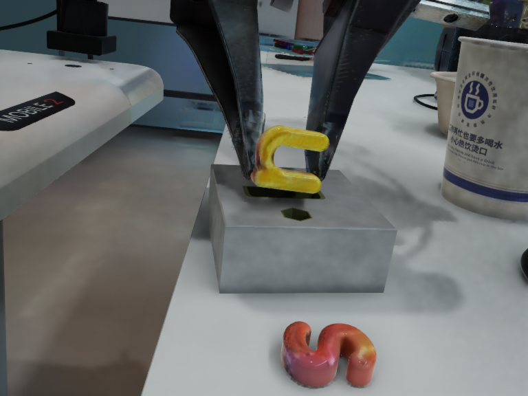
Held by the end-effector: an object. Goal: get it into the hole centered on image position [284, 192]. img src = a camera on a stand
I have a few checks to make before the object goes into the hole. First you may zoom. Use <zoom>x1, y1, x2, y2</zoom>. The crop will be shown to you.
<zoom>190, 100, 340, 250</zoom>
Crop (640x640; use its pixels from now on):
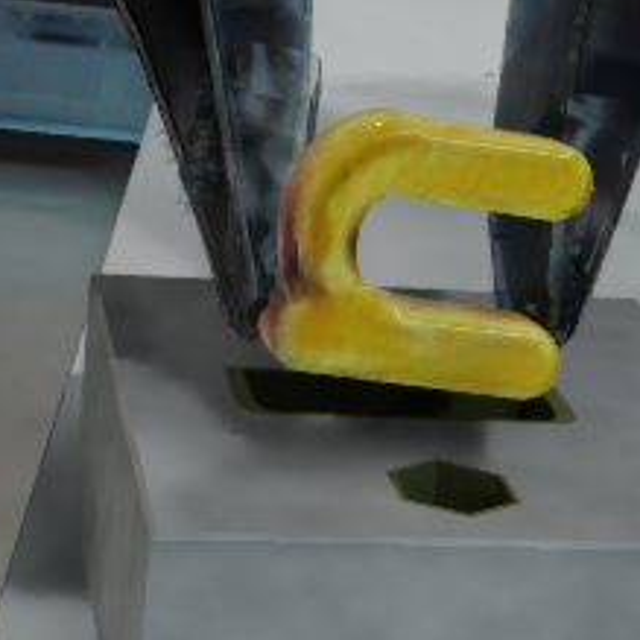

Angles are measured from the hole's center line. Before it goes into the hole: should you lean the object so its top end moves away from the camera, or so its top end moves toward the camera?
toward

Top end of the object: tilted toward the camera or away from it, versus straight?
Away

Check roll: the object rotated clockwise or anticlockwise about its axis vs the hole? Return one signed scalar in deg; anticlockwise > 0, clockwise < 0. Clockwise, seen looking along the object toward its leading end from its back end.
-1

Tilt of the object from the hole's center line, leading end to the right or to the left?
Left

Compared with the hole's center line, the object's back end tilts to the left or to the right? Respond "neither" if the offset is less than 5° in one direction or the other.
neither

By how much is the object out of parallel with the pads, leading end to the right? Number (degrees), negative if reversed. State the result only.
-1

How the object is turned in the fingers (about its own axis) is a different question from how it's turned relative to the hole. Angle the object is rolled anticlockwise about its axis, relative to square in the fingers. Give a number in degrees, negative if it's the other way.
0

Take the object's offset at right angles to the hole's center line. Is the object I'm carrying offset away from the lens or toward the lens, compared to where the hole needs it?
It's offset toward the lens.

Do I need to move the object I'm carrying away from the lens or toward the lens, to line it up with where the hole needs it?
I need to move it away from the lens.
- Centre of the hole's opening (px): [400, 394]
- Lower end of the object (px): [403, 380]
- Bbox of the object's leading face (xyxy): [257, 352, 550, 409]
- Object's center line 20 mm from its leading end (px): [448, 137]
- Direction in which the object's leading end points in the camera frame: [-0.17, 0.96, 0.22]
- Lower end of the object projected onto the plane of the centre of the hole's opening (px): [393, 456]
